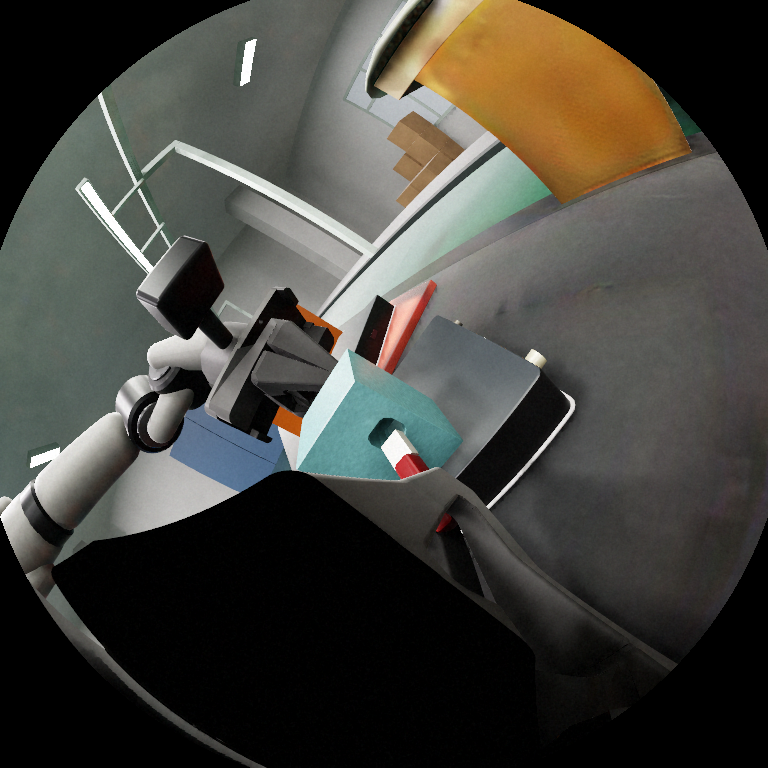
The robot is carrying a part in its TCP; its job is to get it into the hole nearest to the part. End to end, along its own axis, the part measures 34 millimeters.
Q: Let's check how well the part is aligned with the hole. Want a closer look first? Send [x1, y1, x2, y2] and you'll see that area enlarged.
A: [330, 400, 430, 500]
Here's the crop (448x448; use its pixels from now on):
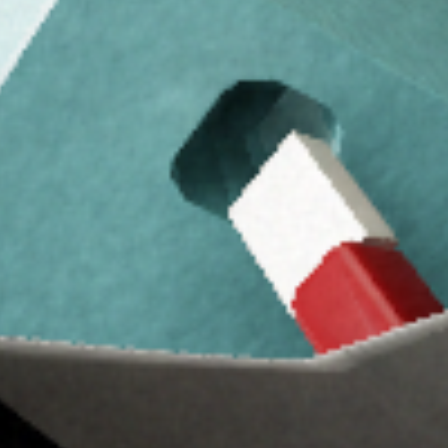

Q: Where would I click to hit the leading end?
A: [275, 176]

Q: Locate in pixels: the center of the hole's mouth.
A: [257, 155]

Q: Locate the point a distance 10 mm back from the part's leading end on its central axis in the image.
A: [344, 276]

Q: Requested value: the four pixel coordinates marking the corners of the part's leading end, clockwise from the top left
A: [291, 129], [326, 139], [260, 220], [225, 212]

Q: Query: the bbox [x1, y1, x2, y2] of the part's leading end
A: [225, 129, 326, 220]

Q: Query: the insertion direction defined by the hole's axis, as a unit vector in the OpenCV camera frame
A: [-0.18, -0.38, 0.91]

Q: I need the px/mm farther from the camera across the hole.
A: 11.1

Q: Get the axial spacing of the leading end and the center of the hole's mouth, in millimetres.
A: 4.2 mm

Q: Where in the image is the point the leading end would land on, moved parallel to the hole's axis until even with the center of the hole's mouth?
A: [264, 145]

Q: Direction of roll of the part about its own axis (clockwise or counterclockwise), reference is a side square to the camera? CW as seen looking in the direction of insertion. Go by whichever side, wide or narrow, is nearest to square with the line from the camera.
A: Counterclockwise

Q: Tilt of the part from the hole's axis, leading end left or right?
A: Left

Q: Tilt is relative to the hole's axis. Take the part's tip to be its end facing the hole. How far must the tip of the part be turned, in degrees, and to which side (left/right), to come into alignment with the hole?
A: 11 degrees, right

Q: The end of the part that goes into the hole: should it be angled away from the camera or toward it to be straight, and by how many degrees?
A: Away from the camera, 16°

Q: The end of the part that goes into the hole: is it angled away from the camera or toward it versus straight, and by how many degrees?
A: Toward the camera, 16°

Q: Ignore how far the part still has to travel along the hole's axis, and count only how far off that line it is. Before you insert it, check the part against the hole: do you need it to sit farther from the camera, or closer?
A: Farther
